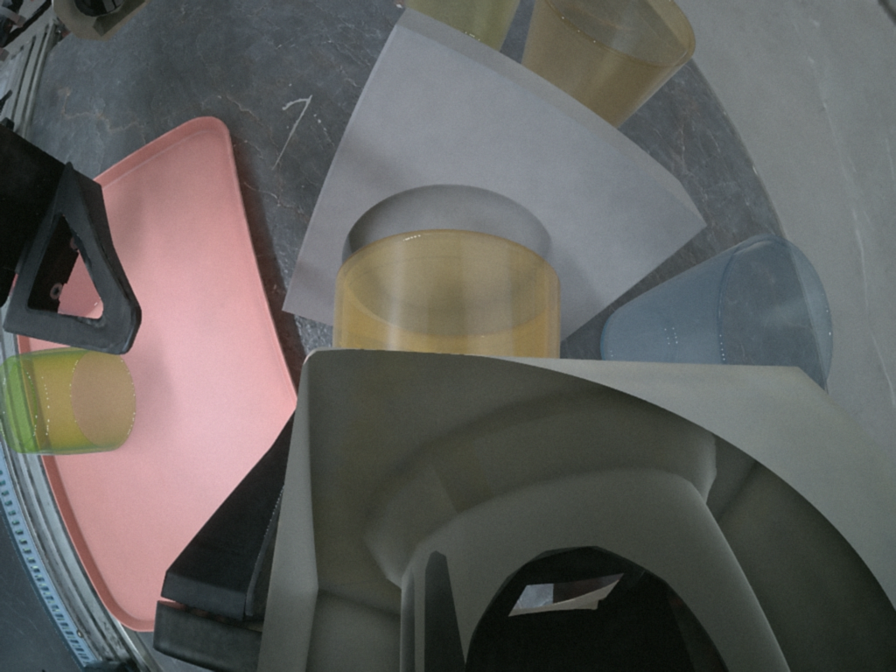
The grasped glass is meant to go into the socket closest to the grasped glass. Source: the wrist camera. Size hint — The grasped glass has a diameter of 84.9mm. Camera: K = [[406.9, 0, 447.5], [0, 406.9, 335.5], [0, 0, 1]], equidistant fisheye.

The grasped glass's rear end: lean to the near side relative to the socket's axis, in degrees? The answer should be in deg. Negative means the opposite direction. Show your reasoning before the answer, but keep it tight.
If it were straight, the grasped glass would be seen about 49° from end-on
It's seen about 62° from end-on
Its rear end leans 62 - 49 = 13° to the far side, so its leading end points to the near side
So: -13
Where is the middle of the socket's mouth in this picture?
(448, 274)
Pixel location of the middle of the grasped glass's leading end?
(447, 294)
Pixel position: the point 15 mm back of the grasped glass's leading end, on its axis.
(446, 330)
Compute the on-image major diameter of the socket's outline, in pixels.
214
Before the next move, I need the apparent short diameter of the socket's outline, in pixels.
151
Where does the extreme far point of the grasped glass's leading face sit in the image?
(447, 336)
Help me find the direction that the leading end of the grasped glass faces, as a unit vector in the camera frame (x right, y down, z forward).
[0.03, -0.93, 0.38]
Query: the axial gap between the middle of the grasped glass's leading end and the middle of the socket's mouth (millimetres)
11.2
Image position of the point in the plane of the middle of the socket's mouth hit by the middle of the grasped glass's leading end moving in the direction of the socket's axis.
(448, 273)
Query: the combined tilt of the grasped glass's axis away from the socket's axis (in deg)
13
